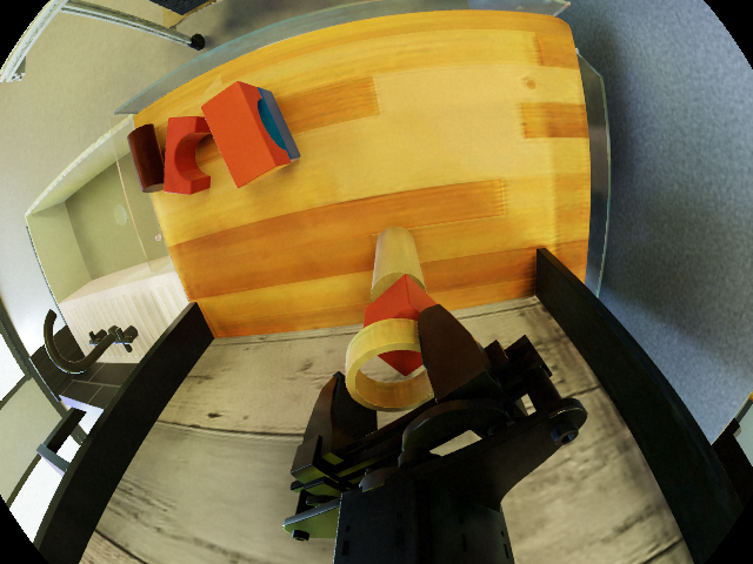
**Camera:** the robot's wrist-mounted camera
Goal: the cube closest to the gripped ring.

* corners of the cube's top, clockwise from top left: [360, 343], [409, 303], [453, 343], [405, 378]
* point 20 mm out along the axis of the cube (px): [409, 375]

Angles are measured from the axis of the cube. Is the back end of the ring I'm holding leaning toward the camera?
No.

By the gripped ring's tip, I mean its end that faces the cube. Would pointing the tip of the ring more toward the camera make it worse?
Yes
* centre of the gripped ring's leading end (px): [394, 356]
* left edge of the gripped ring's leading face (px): [346, 360]
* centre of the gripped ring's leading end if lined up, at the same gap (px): [408, 352]
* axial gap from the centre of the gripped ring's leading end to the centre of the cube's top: 6 mm
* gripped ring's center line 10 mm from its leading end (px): [396, 373]
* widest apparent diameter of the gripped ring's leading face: 95 px
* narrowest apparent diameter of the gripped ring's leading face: 69 px
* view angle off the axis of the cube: 38 degrees

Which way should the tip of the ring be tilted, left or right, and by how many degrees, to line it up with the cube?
Right, 5 degrees

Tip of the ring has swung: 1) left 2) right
1

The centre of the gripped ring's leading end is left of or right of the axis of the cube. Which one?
left

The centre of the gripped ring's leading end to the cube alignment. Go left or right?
right
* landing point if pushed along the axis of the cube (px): [394, 348]

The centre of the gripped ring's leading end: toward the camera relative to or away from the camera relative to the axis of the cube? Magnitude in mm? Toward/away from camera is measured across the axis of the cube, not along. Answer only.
2 mm away
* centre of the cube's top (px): [407, 344]
